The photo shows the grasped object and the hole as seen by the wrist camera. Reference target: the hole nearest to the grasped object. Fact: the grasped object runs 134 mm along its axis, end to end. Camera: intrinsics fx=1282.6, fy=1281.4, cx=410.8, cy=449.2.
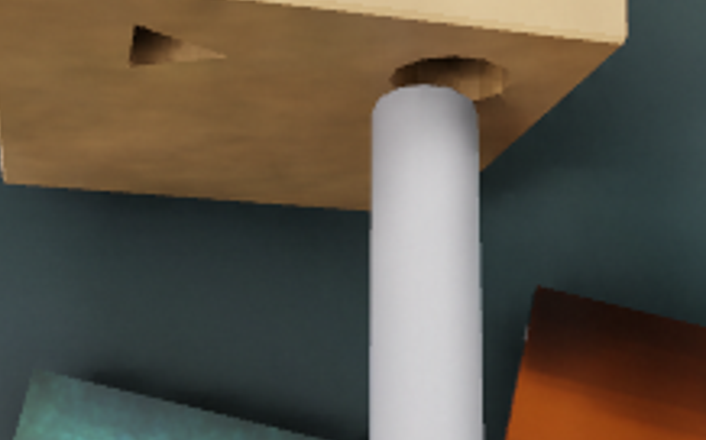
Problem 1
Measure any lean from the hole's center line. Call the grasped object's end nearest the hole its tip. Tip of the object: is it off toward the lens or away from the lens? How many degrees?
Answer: Away from the lens, 9°
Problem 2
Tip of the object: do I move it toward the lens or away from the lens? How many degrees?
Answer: Toward the lens, 9°
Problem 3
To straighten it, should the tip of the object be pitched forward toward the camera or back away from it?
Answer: The tip should be pitched forward toward the camera.
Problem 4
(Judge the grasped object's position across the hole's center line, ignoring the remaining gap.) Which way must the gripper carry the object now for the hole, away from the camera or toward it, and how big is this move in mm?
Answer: Toward the camera, 1.8 mm.
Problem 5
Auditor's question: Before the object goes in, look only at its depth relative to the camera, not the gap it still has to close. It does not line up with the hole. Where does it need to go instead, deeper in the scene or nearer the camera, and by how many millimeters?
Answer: Nearer the camera, 1.8 mm
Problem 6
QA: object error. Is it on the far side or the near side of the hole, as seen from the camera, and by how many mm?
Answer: Far side, 1.8 mm
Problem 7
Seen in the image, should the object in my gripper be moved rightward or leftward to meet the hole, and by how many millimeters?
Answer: Rightward, 2.5 mm
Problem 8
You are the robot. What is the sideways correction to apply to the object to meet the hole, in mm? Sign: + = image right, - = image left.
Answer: +2.5 mm
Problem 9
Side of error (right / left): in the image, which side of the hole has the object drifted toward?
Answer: Left
